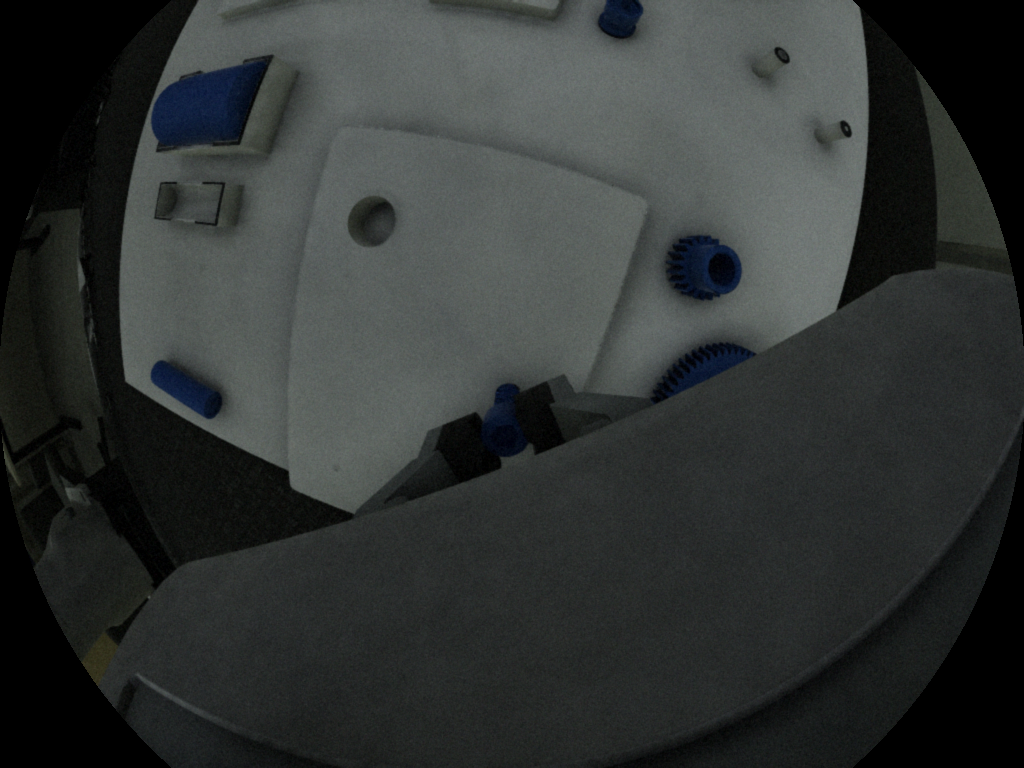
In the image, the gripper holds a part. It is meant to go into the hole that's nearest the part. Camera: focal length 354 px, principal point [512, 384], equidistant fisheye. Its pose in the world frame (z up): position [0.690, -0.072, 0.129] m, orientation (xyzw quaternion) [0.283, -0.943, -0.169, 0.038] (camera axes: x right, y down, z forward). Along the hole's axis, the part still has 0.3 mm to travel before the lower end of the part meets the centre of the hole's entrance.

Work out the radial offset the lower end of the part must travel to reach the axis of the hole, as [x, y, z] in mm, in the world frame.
[-0.7, 0.6, 0.0]
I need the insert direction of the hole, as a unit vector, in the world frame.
[0.00, 0.00, -1.00]
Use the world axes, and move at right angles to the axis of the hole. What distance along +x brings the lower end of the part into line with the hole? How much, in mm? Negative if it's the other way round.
-0.7
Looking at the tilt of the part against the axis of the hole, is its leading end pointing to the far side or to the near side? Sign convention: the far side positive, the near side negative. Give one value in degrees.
-1
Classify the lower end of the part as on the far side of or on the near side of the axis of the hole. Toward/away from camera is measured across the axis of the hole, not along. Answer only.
Near side
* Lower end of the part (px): [508, 394]
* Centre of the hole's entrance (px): [508, 396]
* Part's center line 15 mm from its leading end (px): [506, 414]
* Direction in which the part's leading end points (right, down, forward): [0.02, -0.36, 0.93]
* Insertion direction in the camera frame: [0.02, -0.34, 0.94]
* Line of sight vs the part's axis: 23°
